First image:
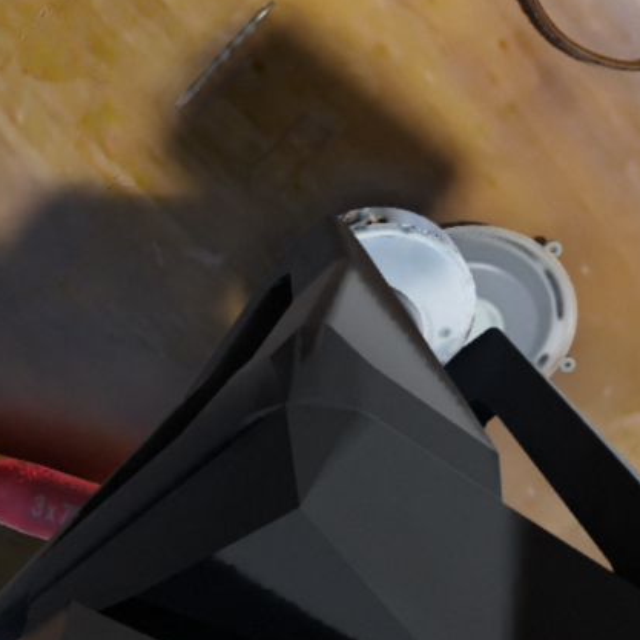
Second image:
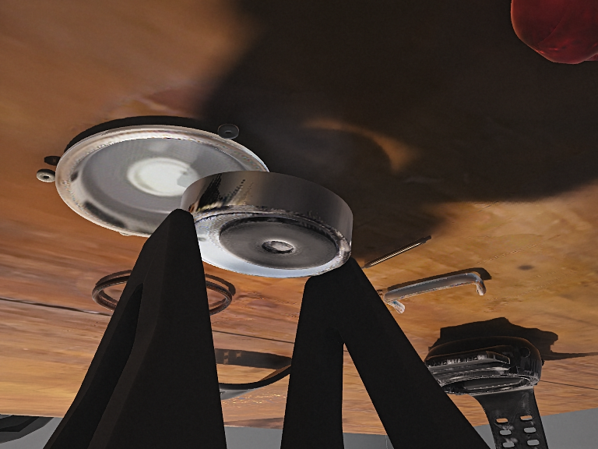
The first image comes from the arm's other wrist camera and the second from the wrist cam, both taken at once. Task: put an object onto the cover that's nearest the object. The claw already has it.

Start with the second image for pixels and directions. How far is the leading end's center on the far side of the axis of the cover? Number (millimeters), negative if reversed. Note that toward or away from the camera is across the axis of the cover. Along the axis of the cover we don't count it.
5
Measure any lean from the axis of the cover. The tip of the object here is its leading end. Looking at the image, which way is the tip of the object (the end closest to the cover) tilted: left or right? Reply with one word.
right
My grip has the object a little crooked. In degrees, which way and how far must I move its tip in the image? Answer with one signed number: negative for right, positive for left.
8°
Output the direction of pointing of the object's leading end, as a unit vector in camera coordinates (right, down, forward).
[0.09, -0.90, 0.43]
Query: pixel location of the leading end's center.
(267, 214)
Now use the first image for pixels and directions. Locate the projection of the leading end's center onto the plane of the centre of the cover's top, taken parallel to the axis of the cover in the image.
(374, 286)
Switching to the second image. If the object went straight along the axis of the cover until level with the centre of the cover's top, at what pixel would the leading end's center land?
(267, 197)
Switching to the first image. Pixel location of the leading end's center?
(374, 295)
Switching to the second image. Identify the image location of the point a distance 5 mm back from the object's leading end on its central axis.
(264, 236)
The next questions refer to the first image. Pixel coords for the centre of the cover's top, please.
(467, 332)
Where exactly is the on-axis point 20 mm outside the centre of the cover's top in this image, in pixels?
(480, 388)
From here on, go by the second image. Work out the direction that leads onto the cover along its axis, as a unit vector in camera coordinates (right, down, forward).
[-0.04, -0.91, 0.41]
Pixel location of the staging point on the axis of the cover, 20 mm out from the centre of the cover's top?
(161, 280)
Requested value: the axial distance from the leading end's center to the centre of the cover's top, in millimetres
4
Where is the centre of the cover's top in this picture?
(166, 183)
